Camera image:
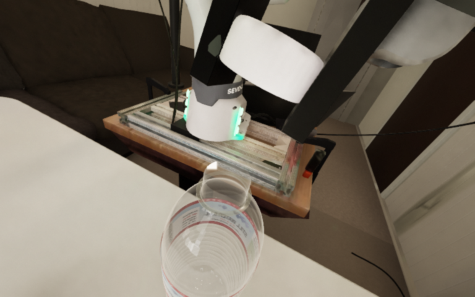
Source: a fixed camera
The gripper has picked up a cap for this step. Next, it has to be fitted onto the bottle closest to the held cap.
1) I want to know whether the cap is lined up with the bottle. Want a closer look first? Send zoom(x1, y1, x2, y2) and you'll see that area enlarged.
zoom(140, 0, 430, 290)
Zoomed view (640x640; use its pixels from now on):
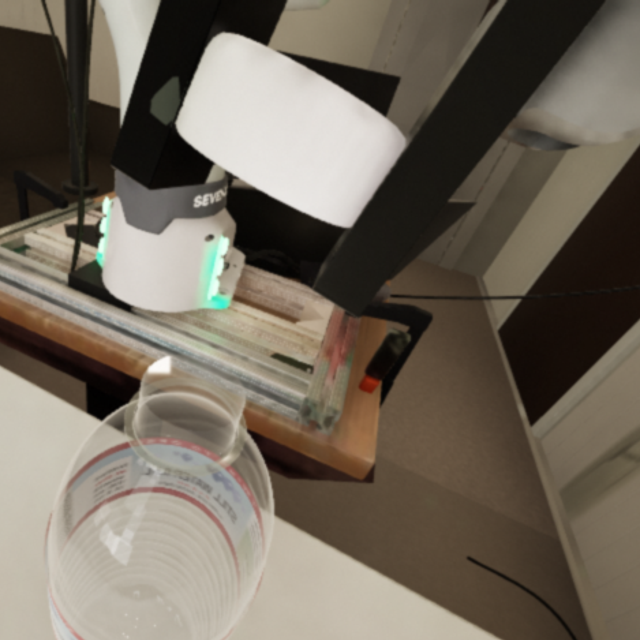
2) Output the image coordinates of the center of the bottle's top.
(194, 388)
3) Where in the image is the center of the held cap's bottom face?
(268, 175)
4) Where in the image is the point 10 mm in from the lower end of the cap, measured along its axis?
(307, 100)
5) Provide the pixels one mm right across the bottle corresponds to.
4.7
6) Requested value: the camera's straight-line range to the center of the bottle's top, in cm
8.3 cm
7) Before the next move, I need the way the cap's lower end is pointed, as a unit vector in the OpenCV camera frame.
[-0.43, 0.76, 0.49]
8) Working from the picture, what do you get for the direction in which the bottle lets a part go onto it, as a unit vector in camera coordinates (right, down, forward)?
[-0.19, 0.80, 0.57]
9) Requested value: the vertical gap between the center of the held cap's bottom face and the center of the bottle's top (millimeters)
45.6 mm
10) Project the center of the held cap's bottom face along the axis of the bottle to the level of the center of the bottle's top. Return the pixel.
(208, 401)
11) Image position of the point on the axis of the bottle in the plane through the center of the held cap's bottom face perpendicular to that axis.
(245, 165)
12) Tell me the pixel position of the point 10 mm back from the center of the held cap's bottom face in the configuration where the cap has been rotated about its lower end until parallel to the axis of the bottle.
(290, 93)
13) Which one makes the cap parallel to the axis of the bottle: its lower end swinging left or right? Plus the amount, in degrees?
right, 14°
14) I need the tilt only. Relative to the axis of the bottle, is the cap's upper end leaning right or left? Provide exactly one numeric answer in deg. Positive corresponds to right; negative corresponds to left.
14
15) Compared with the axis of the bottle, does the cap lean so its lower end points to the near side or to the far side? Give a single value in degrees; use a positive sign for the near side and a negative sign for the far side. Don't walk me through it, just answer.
4
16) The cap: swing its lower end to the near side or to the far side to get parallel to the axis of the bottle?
far side
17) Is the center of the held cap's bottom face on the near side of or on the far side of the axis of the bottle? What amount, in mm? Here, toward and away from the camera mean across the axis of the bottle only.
near side, 2.7 mm
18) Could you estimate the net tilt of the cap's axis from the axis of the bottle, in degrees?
15°
